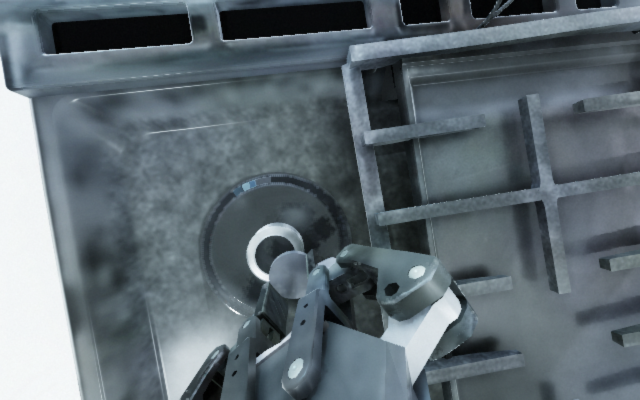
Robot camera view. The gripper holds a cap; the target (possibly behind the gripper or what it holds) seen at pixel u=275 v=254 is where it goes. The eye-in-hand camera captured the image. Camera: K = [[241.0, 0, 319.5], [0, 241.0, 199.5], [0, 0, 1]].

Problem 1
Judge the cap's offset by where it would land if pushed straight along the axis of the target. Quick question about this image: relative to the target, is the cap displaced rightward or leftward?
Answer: It's displaced rightward.
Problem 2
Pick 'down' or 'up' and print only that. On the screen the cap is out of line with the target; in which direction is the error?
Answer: down
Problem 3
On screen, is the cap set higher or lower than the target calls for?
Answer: lower
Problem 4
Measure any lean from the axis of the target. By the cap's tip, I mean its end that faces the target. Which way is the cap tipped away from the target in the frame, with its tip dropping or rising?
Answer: rising
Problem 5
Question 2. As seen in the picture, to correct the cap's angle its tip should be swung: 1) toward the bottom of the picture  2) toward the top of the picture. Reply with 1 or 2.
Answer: 1
